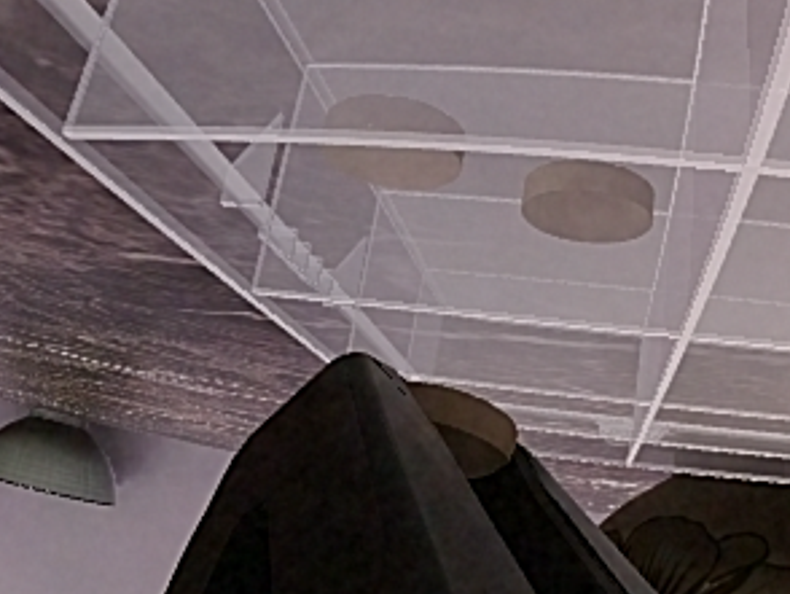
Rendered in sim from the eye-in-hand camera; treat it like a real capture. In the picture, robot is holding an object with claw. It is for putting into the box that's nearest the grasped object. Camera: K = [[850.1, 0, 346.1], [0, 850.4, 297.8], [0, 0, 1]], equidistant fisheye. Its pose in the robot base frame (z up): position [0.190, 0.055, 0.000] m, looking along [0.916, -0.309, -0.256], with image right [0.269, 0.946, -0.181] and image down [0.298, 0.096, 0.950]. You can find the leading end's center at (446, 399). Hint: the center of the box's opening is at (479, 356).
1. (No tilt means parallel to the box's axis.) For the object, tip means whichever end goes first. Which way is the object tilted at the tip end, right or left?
Right
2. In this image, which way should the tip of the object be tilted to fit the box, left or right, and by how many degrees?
Left, 5 degrees
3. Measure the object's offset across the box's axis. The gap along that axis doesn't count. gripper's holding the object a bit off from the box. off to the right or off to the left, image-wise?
to the left
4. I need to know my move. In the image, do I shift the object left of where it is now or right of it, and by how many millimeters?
Right of it, 2.1 mm
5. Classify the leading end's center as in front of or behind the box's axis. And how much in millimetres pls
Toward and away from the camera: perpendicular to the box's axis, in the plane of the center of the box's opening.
in front, 2.7 mm
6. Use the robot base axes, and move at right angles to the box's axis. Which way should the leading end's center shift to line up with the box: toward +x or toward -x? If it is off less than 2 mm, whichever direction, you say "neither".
+x
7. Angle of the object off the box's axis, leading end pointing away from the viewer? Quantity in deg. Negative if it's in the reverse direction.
13
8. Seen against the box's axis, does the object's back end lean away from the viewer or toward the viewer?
toward
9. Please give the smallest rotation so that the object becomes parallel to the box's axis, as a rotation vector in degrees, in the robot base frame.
[-3, 14, 0]
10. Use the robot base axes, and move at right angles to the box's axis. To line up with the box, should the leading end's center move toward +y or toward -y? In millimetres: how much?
+y, 1.6 mm
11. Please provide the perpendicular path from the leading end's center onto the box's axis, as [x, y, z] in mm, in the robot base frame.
[3.0, 1.6, 0.0]
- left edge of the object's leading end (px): (373, 381)
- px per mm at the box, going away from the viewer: 2.6
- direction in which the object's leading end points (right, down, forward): [0.28, -0.85, 0.45]
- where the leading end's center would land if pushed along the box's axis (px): (455, 345)
